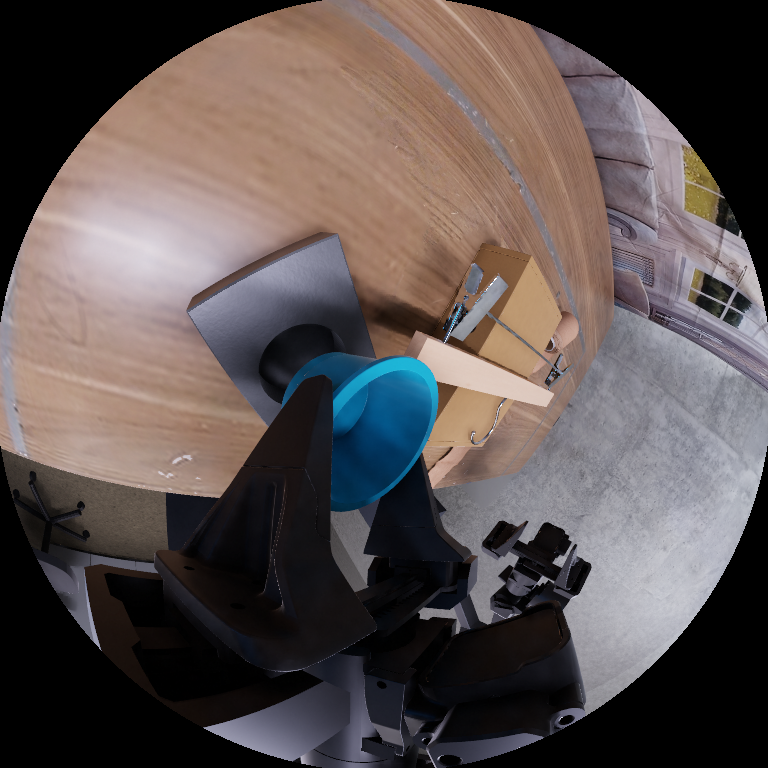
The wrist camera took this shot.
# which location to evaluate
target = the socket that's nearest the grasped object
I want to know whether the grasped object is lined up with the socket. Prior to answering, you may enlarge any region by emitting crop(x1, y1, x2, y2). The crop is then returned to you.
crop(240, 250, 530, 540)
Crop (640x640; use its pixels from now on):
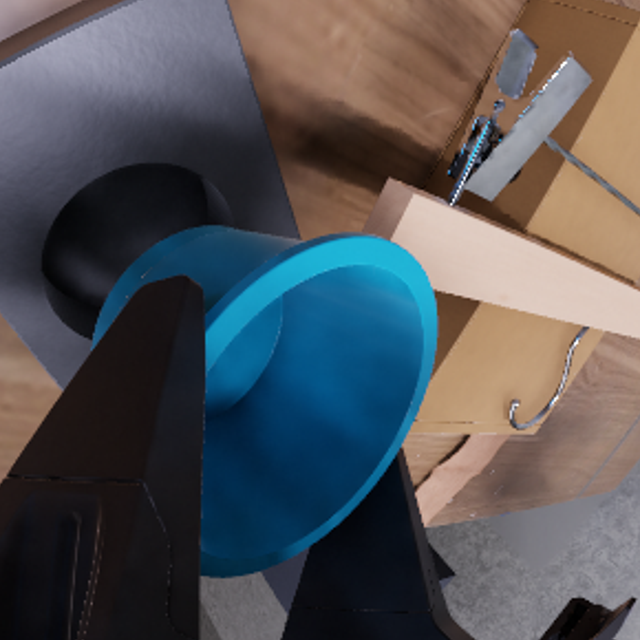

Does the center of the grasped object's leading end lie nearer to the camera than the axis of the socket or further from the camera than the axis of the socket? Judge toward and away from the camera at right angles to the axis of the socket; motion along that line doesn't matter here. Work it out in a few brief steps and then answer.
Leading end at [195, 335], socket at [142, 260]
Gap along the axis ≈ 49.4 mm
Pushed straight in, it lands at [137, 243]
Its miss has a component of 17.3 px nearer to the camera
Scale that way ≈ 2.75 px/mm
Offset = 17.3 / 2.75 = 6.3 mm
Answer: Nearer

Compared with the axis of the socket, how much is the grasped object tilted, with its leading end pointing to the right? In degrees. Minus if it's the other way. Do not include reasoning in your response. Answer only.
-13

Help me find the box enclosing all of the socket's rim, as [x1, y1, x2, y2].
[41, 162, 235, 345]

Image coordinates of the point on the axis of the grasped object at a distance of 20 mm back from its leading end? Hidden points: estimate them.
[245, 373]

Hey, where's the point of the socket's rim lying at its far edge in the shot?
[183, 327]

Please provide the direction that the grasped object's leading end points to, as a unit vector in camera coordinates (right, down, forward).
[-0.68, -0.36, 0.64]

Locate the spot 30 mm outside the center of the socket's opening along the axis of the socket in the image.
[174, 312]

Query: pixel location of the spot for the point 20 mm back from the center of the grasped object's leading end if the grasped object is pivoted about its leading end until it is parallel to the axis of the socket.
[229, 387]

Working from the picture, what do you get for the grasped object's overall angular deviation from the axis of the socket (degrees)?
13
